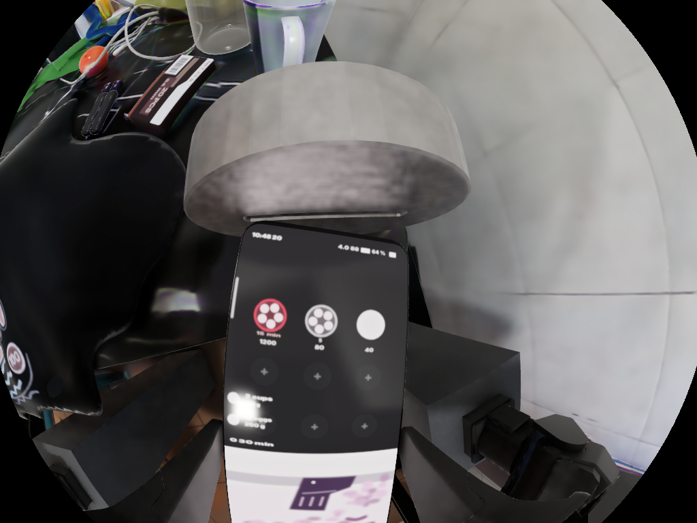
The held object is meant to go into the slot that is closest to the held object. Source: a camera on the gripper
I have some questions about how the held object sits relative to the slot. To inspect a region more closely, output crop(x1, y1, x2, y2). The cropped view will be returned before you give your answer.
crop(80, 103, 500, 523)
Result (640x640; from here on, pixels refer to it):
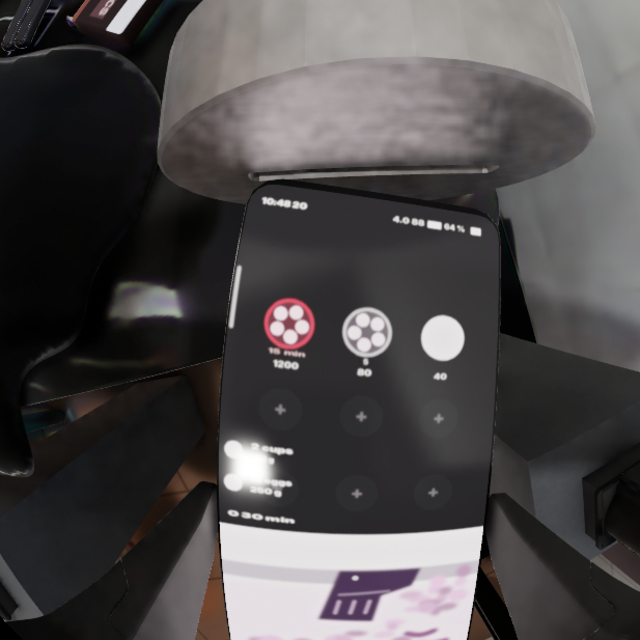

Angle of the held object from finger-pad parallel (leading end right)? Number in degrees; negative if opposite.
0

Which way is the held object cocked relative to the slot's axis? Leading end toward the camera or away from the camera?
Away

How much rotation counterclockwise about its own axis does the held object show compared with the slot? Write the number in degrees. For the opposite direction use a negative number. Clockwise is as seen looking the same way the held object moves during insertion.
-1
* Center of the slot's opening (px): (378, 171)
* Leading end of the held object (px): (380, 195)
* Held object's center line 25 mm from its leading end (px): (372, 282)
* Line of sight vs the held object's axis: 66°
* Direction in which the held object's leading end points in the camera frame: [0.06, -0.95, 0.29]
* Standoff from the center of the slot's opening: 7.2 mm
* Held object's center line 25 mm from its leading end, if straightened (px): (387, 284)
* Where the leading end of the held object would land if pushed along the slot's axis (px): (378, 171)
